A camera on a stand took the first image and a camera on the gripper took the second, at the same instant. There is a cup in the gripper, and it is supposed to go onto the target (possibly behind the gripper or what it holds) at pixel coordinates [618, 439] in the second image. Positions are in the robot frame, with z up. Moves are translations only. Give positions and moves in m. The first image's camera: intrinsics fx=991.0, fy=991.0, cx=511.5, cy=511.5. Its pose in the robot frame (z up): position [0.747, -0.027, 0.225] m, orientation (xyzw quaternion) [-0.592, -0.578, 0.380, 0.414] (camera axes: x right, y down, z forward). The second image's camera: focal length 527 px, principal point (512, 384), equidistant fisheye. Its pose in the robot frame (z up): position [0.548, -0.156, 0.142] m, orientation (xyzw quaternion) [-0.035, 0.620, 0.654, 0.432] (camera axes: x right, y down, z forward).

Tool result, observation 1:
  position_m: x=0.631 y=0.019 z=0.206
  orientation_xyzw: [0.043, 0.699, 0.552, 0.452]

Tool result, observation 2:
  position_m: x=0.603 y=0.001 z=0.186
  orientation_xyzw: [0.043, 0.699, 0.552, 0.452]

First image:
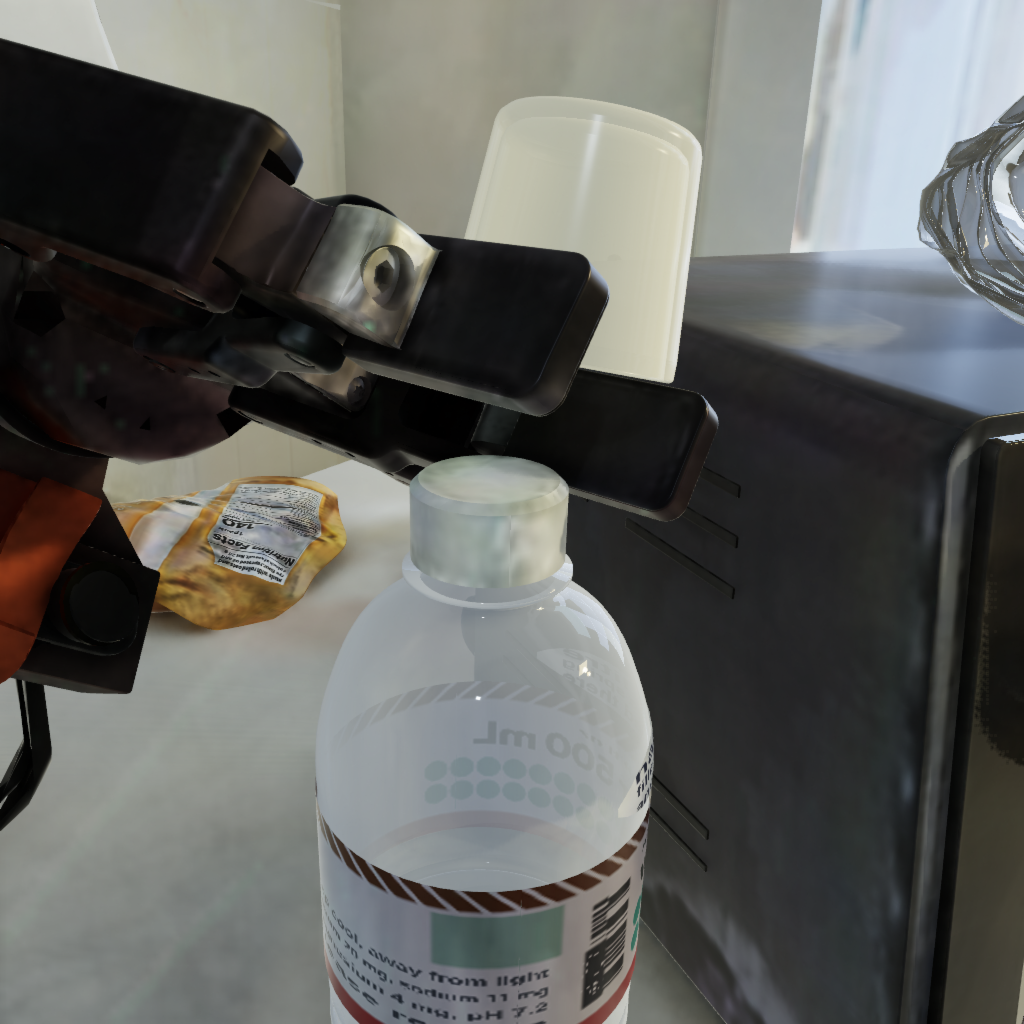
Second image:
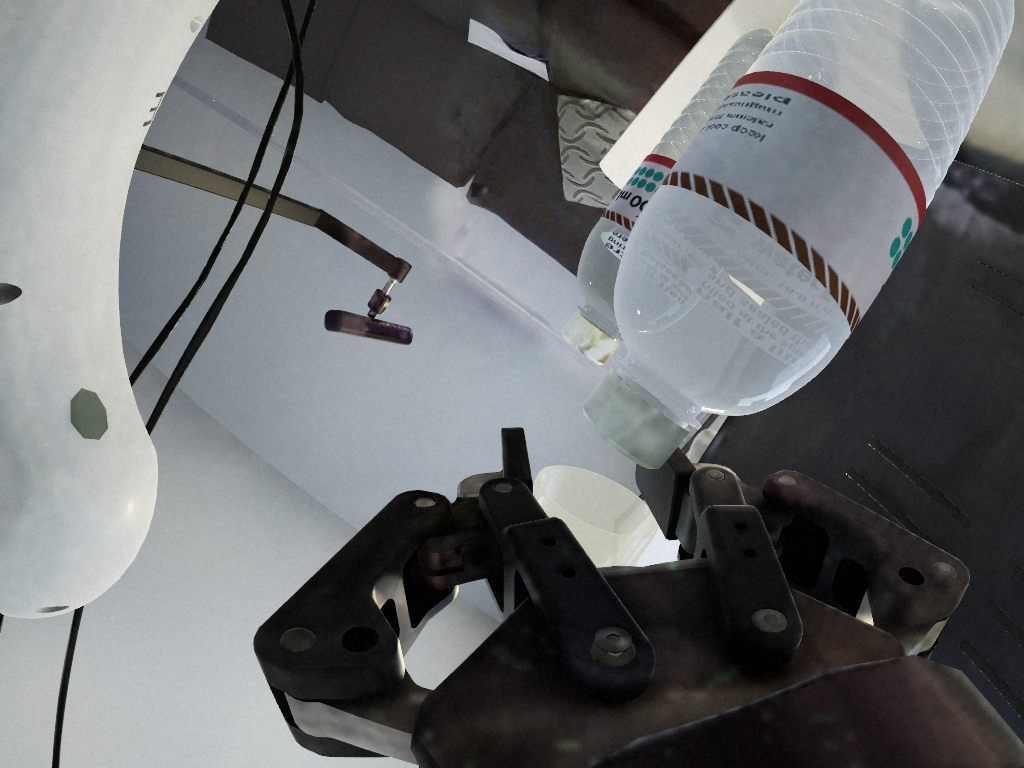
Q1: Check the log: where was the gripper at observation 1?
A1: x=0.631 y=0.019 z=0.206
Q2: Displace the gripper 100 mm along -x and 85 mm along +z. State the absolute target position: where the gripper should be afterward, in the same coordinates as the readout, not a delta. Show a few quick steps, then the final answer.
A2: Now at x=0.603 y=0.001 z=0.186
Move by x=-0.100 y=0.000 z=0.085
x: 0.603 - 0.100 = 0.503
y: 0.001 + 0.000 = 0.001
z: 0.186 + 0.085 = 0.271
=> x=0.503 y=0.001 z=0.271
